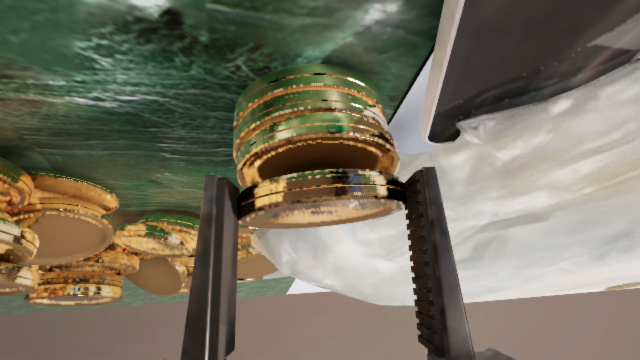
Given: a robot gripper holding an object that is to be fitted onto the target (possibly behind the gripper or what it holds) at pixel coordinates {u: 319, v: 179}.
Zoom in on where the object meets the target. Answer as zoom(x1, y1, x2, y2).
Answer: zoom(190, 20, 510, 340)
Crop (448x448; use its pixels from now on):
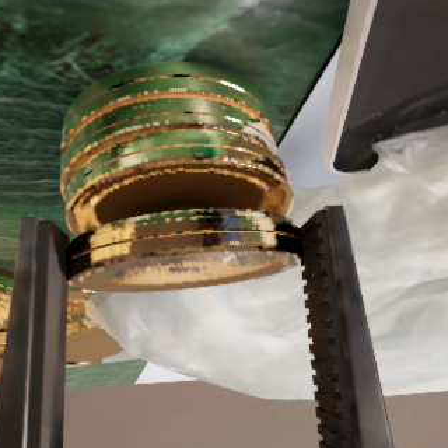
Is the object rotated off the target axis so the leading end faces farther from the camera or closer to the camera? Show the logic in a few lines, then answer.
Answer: Leading end at (182, 241)
10 mm back along its center line: (185, 272)
If it were straight, that would be at (185, 271)
The difference has a component of 1.7 px farther from the camera
At about 1.02 px/mm, that's 1.7 / 1.02 = 1.7 mm
Its back end leans asin(1.7 / 10) = 10° that way, so its leading end points closer to the camera
Answer: closer
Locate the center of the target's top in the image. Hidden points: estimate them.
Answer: (181, 222)
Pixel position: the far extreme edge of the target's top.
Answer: (184, 261)
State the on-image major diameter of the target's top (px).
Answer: 229 px
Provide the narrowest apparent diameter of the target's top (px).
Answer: 98 px
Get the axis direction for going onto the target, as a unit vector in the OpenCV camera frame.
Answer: [-0.09, -0.90, 0.42]
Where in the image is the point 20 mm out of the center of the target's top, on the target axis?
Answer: (186, 281)
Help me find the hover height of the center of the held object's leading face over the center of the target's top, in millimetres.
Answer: 6.8 mm
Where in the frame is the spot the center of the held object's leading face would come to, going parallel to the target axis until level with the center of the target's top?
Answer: (181, 222)
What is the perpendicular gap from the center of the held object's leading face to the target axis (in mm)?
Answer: 0.1 mm
